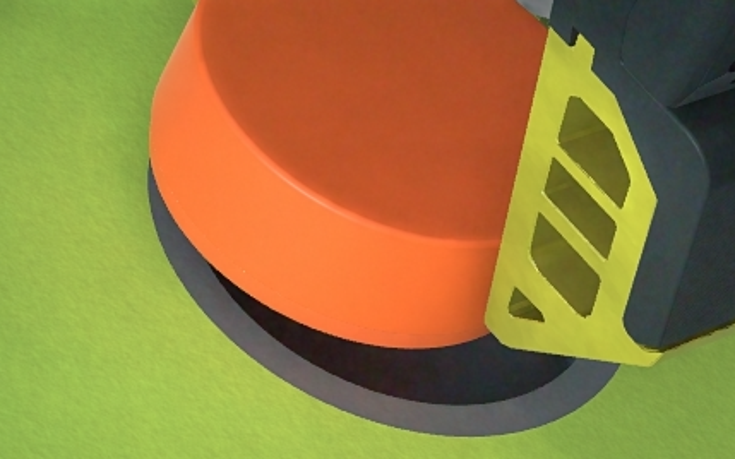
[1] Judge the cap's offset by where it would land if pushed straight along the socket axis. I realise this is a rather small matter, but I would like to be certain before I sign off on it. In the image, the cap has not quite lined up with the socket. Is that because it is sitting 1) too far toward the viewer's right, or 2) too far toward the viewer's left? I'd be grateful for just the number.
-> 2

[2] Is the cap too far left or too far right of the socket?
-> left
